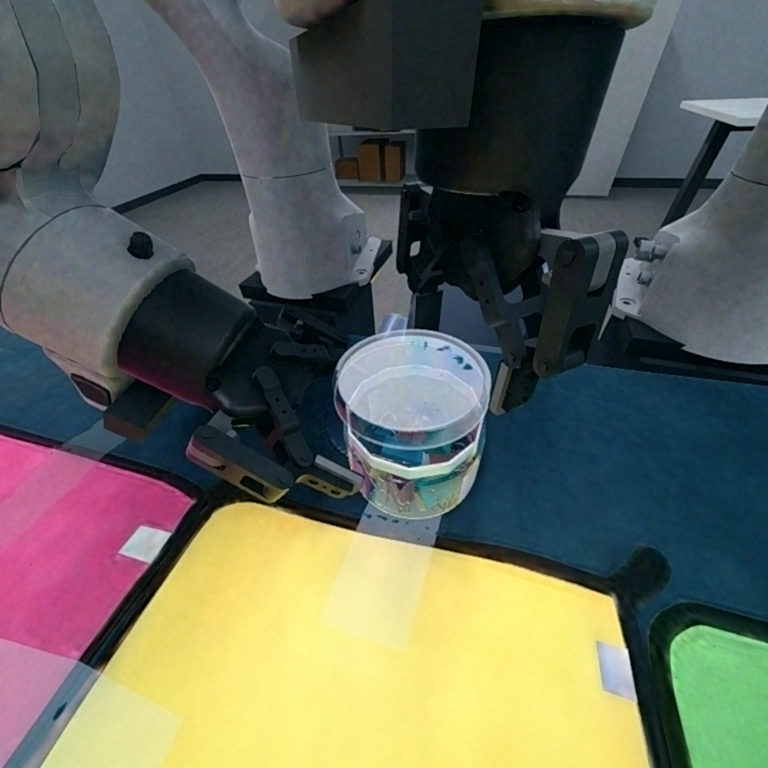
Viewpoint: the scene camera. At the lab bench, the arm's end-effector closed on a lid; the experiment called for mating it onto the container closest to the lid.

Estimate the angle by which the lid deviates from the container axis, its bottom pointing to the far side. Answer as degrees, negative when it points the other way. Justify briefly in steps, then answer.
If it were straight, the lid would be seen about 45° from end-on
It's seen about 47° from end-on
Its rear end leans 47 - 45 = 2° to the far side, so its bottom points to the near side
Final answer: -2
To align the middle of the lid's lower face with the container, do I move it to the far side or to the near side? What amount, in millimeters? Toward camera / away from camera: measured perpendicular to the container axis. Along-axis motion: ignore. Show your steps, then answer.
Bottom at [410, 387], container at [414, 409]
Gap along the axis ≈ 14.9 mm
Pushed straight on, it lands at [409, 402]
Its miss has a component of 7.2 px to the far side
Scale that way ≈ 1.07 px/mm
Offset = 7.2 / 1.07 = 6.7 mm
Final answer: 6.7 mm to the near side
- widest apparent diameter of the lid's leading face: 155 px
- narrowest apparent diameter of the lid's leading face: 106 px
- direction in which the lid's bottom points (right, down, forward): [0.05, 0.74, 0.67]
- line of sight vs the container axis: 41°
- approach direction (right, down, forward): [0.05, 0.71, 0.70]
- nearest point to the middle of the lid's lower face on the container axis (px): [414, 394]
